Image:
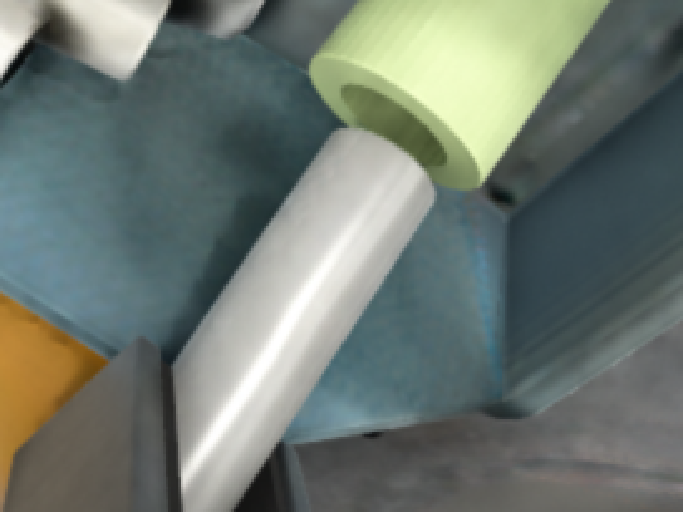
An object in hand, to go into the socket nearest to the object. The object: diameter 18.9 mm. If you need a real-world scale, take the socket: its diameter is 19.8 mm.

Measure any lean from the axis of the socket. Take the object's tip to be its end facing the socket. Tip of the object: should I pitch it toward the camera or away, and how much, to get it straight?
Toward, 6°

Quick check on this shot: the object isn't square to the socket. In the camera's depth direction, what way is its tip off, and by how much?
Away from the camera, 6°

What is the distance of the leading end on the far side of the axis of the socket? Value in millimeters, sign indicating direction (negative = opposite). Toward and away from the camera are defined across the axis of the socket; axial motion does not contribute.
2

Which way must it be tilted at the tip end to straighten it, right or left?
right

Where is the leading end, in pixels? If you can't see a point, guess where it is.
(385, 163)

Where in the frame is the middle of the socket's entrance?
(393, 125)

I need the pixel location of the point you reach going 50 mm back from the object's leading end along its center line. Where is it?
(205, 433)

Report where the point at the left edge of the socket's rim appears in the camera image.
(341, 88)

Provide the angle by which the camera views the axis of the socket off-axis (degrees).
72 deg

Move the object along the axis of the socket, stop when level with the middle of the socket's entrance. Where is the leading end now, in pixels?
(404, 137)
